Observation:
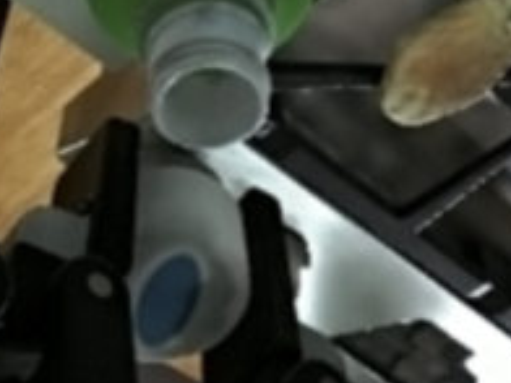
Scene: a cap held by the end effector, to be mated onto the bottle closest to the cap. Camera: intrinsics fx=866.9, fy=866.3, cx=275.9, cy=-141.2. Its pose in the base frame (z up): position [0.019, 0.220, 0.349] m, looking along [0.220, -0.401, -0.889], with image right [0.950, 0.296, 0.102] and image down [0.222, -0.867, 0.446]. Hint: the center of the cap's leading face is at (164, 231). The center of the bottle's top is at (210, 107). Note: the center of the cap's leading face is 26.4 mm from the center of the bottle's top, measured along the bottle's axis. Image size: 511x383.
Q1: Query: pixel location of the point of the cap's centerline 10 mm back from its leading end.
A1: (166, 270)
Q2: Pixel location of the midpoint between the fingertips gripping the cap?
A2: (171, 188)
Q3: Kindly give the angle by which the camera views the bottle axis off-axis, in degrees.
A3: 43°
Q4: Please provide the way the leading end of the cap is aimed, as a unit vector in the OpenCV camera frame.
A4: [-0.15, -0.32, 0.94]
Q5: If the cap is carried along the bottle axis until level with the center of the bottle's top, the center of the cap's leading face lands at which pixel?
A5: (166, 132)
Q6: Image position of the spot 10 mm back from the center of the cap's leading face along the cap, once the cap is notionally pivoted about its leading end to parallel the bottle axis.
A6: (164, 276)
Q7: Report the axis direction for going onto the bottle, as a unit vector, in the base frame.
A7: [0.00, 0.00, -1.00]
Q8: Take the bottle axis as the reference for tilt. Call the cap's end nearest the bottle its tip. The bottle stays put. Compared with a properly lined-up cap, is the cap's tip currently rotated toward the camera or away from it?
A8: The tip is rotated 8° away from the camera.
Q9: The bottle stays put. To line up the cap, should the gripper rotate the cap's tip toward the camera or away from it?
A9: Rotate the tip 8° toward the camera.
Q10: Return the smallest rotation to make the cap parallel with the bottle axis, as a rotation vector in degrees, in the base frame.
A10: [8, 0, 0]
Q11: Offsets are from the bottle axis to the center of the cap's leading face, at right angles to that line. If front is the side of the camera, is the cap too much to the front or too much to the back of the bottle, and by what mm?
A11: Too much to the back, 6.3 mm.
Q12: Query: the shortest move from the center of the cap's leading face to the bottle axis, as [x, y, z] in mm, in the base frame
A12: [7.6, 8.7, 0.0]
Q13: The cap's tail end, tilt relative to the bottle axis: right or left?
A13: Right
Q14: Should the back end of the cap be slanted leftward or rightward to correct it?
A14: It should be slanted leftward.
